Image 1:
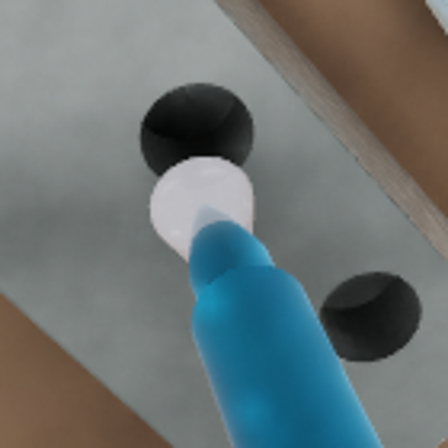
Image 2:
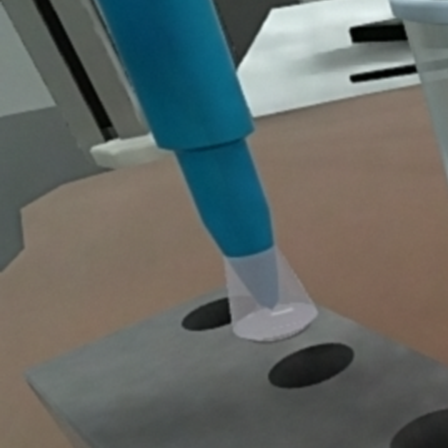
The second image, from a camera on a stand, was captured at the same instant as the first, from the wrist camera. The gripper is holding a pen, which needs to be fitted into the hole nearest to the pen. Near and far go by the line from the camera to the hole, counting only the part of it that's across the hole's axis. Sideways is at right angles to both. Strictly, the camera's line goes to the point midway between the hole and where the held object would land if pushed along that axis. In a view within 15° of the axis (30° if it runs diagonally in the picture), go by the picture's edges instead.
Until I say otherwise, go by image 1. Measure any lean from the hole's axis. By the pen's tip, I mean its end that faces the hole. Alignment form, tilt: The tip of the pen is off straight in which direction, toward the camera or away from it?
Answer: The tip is off straight by 2° away from the camera.
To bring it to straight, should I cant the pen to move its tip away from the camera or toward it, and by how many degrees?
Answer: Tip toward the camera, 2°
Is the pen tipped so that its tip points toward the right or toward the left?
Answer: Its tip points toward the left.
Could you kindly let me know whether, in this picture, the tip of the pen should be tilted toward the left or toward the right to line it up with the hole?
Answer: The tip should be tilted toward the right.
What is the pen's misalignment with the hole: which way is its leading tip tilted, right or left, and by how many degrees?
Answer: Left, 3 degrees
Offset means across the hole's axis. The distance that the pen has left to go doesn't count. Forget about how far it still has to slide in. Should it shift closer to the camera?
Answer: Yes
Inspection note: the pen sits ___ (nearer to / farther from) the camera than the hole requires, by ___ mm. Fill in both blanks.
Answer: Farther from, 4 mm
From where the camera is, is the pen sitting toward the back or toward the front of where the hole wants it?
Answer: back
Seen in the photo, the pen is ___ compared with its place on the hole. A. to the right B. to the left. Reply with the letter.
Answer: B
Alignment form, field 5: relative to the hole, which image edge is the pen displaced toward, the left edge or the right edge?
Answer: Left edge
